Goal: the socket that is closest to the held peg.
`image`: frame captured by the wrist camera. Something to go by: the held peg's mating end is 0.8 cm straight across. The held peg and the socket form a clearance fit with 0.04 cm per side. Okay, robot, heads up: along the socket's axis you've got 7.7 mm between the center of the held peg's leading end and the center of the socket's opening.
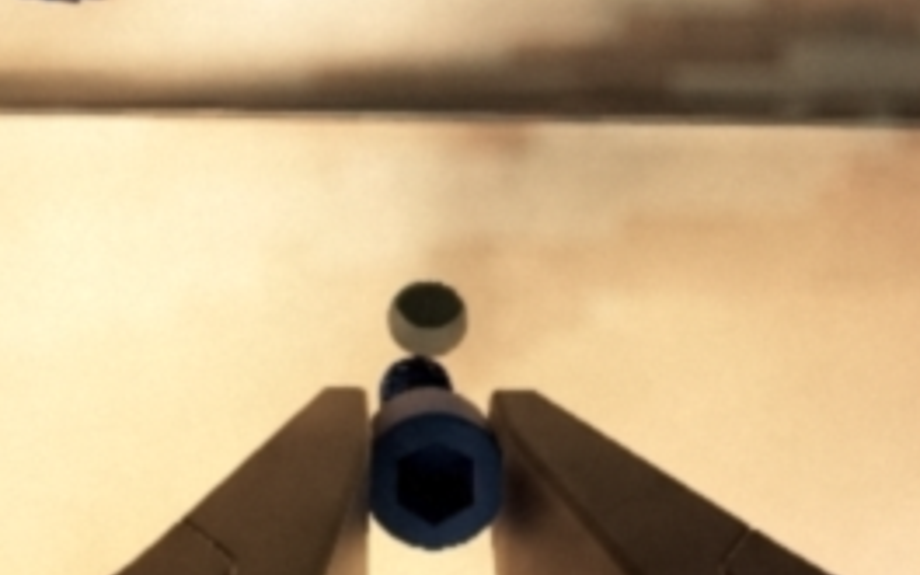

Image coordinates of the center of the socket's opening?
(427, 319)
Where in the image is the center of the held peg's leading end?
(415, 390)
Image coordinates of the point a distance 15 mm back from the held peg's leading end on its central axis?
(424, 434)
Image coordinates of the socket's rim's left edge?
(388, 318)
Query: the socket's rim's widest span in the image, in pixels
79
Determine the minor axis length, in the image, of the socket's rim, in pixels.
75
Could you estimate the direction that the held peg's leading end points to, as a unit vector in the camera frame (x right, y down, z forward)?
[0.02, -0.16, 0.99]
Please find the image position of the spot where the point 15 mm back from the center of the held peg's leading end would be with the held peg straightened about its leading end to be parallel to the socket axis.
(411, 434)
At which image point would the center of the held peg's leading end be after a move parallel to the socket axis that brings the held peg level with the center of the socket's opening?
(417, 371)
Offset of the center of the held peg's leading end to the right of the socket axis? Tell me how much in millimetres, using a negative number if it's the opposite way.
-1.1
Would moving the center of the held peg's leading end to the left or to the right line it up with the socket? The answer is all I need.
right
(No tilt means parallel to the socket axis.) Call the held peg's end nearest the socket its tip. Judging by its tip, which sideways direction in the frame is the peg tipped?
Left
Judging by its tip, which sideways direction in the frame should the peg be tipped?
Right
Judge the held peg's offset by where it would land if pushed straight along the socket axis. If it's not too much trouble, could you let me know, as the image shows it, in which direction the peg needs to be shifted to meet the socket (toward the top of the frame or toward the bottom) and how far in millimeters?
Toward the top of the frame, 6.2 mm
